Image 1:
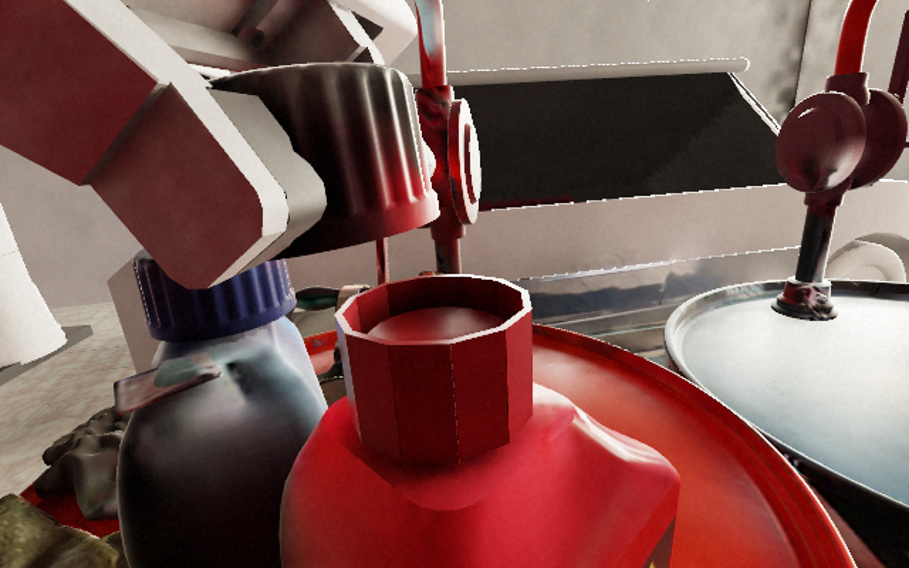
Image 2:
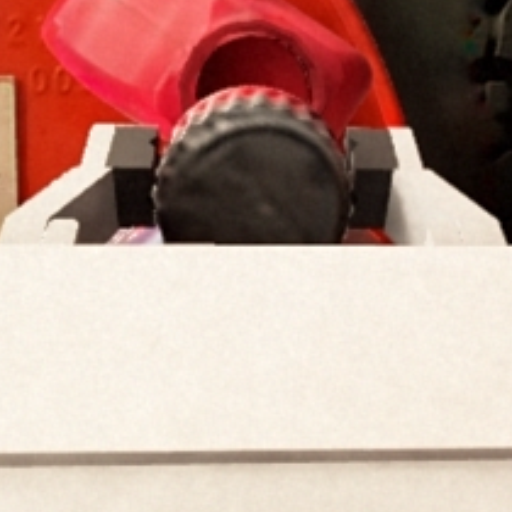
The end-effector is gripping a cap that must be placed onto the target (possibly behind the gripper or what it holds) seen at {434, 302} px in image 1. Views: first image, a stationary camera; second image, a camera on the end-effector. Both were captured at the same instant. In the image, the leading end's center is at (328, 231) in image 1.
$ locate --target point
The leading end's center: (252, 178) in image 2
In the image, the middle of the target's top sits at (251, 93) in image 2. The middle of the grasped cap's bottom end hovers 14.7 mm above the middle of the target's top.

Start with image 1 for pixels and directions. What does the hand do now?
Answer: Tilt the cap's tail end 5° right, pivoting on its leading end. Shift the cap 19 mm right and 8 mm toward the camera. Then guide it straight on.
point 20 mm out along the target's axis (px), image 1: (425, 200)
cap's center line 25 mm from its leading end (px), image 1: (296, 97)
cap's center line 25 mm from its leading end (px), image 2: (253, 203)
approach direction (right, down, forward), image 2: [-0.04, -0.03, 1.00]
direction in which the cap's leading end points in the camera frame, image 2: [-0.04, -0.12, 0.99]
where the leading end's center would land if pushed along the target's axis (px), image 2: (252, 171)
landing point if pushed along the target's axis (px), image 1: (339, 301)
